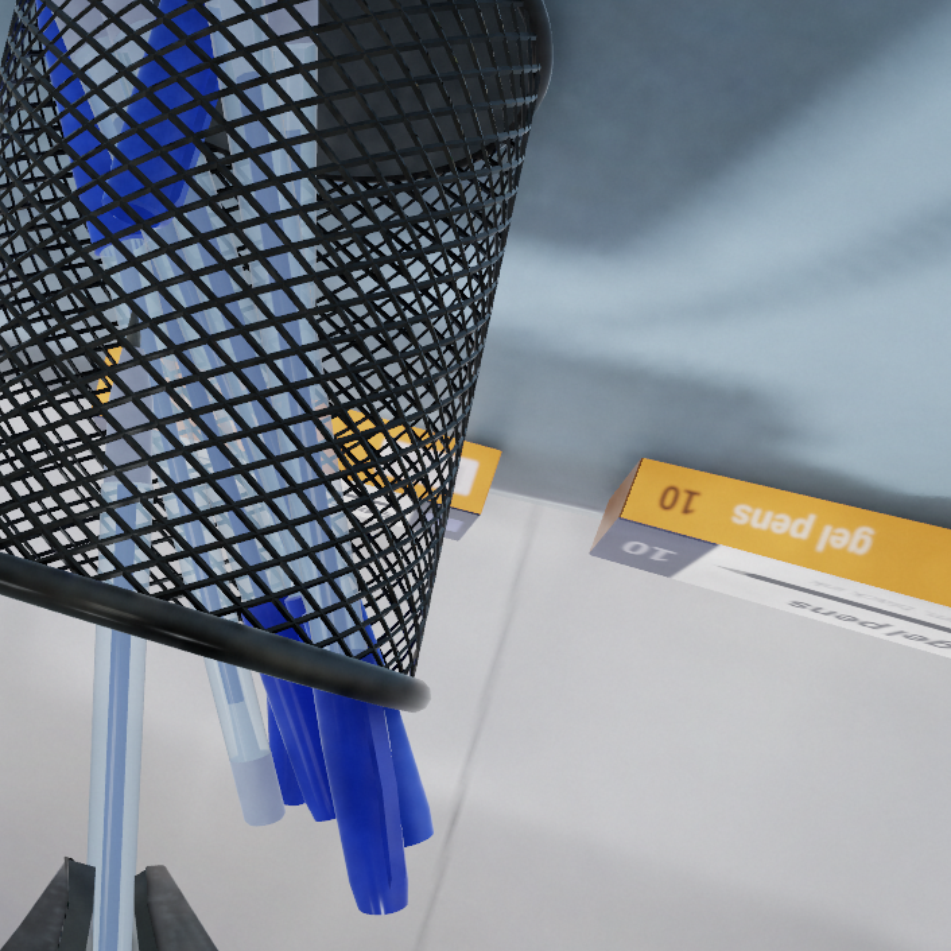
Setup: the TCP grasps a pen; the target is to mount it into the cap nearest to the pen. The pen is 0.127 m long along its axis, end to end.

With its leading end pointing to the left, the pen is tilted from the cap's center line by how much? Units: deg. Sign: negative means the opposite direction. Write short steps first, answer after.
Leading end at (134, 306)
50 mm back along its center line: (120, 658)
If it were straight, that would be at (36, 644)
The difference has a component of 83.2 px to the right
At about 6.84 px/mm, that's 83.2 / 6.84 = 12.2 mm
Its rear end leans asin(12.2 / 50) = 14° that way, so its leading end points to the left
=> 14

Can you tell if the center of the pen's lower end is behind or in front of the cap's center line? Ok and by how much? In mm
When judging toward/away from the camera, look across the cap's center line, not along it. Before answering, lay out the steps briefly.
Leading end at (134, 306), cap at (133, 214)
Gap along the axis ≈ 10.8 mm
Pushed straight in, it lands at (156, 230)
Its miss has a component of 7.3 px away from the viewer
Scale that way ≈ 2.63 px/mm
Offset = 7.3 / 2.63 = 2.8 mm
=> 2.8 mm behind

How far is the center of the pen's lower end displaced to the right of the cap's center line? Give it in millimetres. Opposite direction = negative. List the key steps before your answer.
Leading end at (134, 306), cap at (133, 214)
Gap along the axis ≈ 10.8 mm
Pushed straight in, it lands at (156, 230)
Its miss has a component of 26.4 px to the right
Scale that way ≈ 7.26 px/mm
Offset = 26.4 / 7.26 = 3.6 mm
=> 3.6

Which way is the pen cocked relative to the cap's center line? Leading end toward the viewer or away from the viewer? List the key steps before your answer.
If it were straight, the pen would be seen about 75° from end-on
It's seen about 74° from end-on
Its rear end leans 75 - 74 = 1° toward the viewer, so its leading end points away from the viewer
=> Away

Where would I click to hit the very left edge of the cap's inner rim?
(107, 205)

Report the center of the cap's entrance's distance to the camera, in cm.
15.2 cm

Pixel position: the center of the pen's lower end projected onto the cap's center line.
(111, 292)
